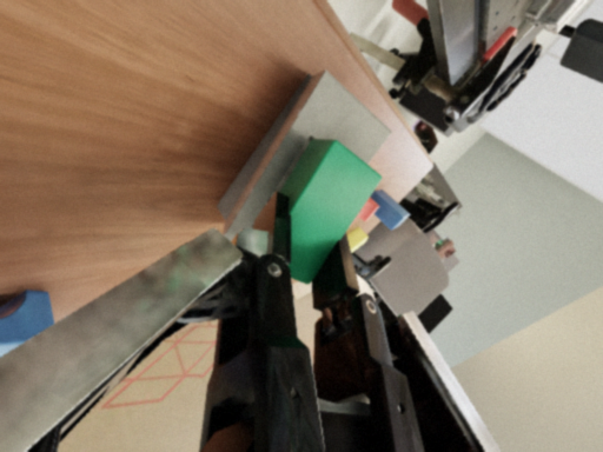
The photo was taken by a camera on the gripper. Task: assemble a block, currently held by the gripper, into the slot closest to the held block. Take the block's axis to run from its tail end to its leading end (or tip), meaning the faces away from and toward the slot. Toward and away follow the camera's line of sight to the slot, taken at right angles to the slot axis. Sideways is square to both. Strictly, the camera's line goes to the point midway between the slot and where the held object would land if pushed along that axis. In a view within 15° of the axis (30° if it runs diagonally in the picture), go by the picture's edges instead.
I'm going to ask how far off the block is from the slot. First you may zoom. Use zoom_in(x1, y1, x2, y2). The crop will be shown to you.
zoom_in(180, 90, 400, 310)
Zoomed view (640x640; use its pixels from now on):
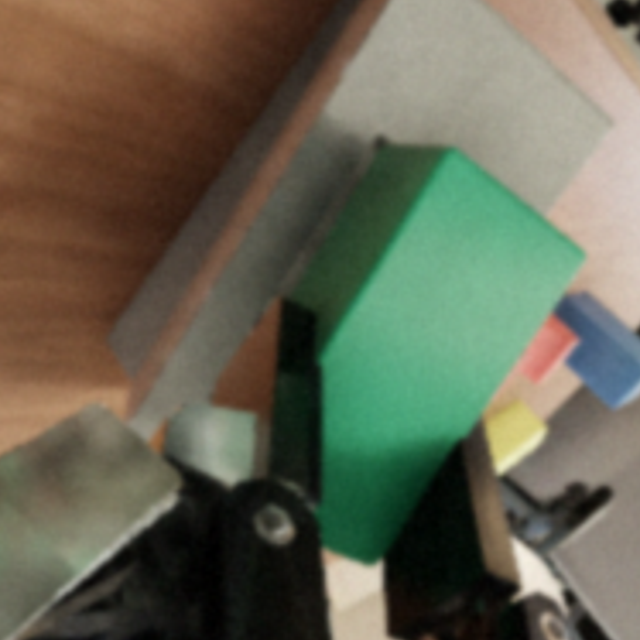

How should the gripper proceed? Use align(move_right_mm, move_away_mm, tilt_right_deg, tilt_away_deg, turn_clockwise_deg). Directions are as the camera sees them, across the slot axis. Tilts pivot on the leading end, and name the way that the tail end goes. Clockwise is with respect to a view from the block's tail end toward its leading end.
align(0.2, 0.2, -7, 3, 0)

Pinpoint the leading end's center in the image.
(355, 329)

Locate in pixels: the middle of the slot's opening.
(349, 315)

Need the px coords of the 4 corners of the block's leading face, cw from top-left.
(383, 139), (501, 229), (333, 488), (207, 430)

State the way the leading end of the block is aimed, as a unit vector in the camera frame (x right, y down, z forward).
[-0.27, -0.35, 0.89]

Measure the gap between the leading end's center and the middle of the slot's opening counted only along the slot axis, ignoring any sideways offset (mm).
7.4 mm

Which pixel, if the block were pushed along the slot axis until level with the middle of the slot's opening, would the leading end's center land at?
(348, 315)

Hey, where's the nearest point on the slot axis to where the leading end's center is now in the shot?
(357, 329)
